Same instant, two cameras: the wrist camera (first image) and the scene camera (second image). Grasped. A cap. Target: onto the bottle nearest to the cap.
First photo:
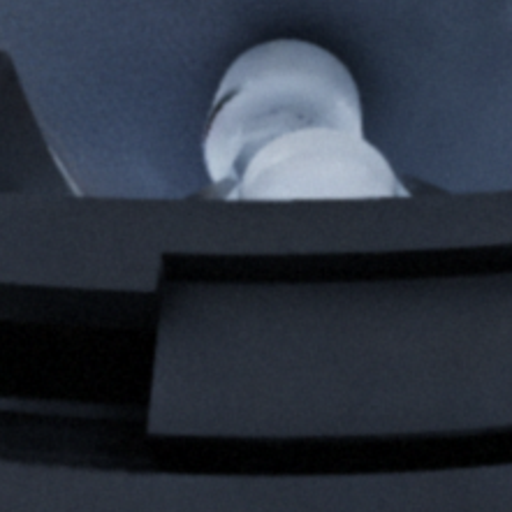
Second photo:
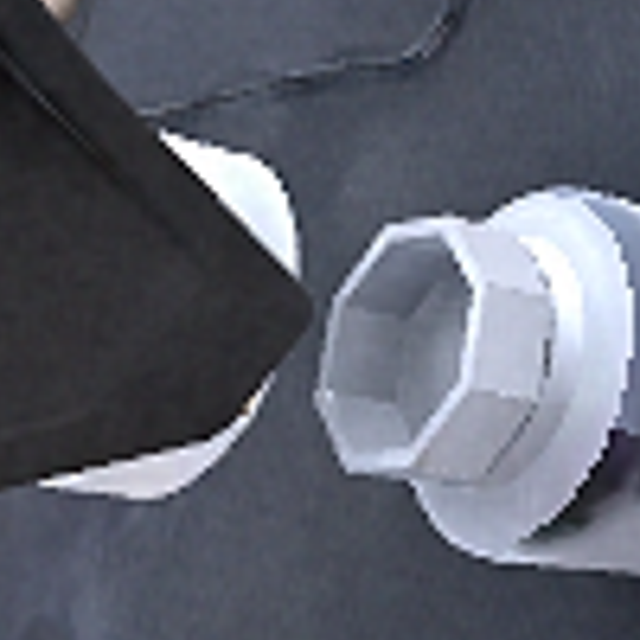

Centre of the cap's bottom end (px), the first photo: (318, 196)
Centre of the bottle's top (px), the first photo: (278, 178)
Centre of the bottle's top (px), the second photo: (397, 341)
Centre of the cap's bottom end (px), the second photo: (205, 324)
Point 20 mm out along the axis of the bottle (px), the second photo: (190, 299)
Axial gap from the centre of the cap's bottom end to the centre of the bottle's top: 13.3 mm
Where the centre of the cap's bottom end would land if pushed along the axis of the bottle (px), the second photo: (339, 350)
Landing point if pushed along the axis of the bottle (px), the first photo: (318, 166)
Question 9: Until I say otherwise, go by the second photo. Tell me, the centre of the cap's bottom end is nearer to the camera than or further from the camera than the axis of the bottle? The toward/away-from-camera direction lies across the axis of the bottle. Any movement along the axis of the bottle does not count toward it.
Further
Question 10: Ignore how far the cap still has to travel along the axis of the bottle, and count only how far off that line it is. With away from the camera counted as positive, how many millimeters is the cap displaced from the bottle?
7.7 mm
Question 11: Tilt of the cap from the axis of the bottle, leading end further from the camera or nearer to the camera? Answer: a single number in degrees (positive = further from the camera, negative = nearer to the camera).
0
